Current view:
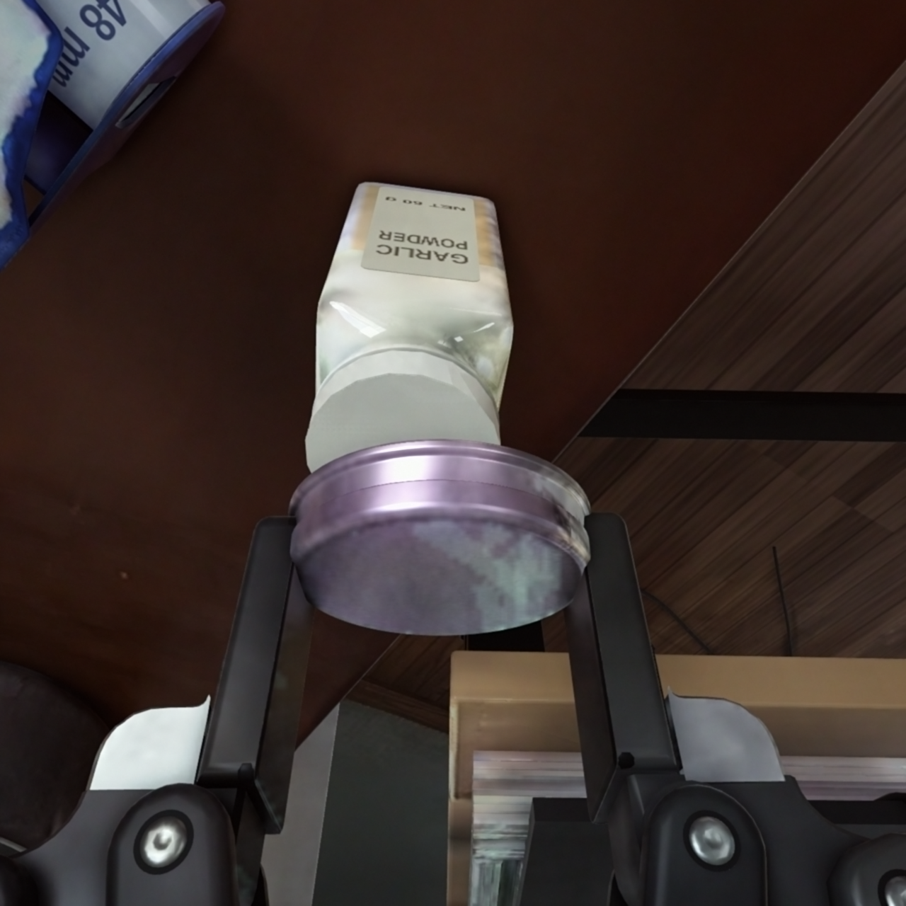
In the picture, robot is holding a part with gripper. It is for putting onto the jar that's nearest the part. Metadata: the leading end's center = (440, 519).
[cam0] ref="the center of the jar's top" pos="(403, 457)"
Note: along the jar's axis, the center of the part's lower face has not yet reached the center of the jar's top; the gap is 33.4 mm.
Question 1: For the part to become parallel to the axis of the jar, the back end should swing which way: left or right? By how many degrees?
2° left
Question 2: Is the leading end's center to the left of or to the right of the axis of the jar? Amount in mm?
6.9 mm right
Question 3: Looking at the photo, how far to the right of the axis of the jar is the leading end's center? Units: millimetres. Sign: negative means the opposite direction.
6.9
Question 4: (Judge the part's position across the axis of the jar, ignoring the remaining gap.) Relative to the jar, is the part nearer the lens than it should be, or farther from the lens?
Nearer
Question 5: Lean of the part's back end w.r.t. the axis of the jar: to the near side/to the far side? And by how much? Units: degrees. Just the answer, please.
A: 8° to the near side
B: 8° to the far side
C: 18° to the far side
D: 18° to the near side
C
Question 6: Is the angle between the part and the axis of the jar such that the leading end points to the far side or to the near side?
Near side
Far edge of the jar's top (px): (400, 528)
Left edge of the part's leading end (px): (290, 516)
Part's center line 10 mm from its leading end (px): (440, 581)
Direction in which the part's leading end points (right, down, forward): [-0.01, -0.83, 0.56]
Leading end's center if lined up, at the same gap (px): (392, 582)
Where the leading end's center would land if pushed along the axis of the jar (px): (442, 398)
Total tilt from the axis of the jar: 18°
